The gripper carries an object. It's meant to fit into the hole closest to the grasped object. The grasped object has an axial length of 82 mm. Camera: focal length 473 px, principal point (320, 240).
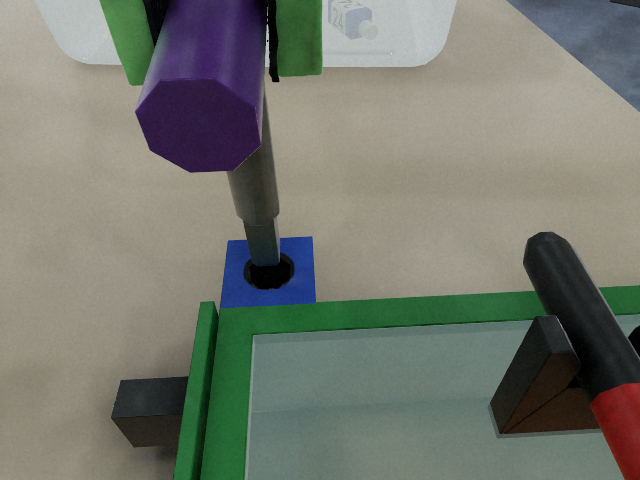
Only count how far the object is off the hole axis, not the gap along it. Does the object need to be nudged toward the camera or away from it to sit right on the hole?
Away from it

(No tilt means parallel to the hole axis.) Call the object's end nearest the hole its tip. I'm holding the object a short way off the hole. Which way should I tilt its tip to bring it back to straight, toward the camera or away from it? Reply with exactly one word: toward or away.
toward

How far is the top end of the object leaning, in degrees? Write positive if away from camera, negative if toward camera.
-6°
